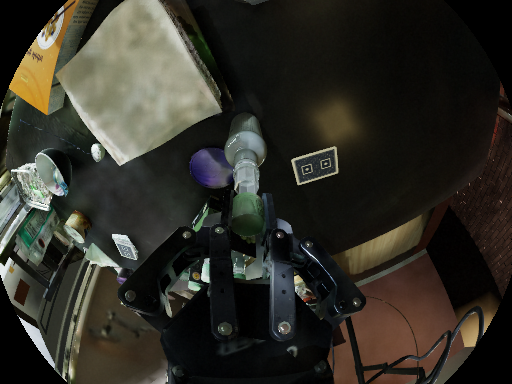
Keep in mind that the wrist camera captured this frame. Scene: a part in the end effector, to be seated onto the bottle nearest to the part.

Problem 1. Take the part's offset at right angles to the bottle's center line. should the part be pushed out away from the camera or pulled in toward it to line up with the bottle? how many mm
pulled in toward the camera, 4 mm
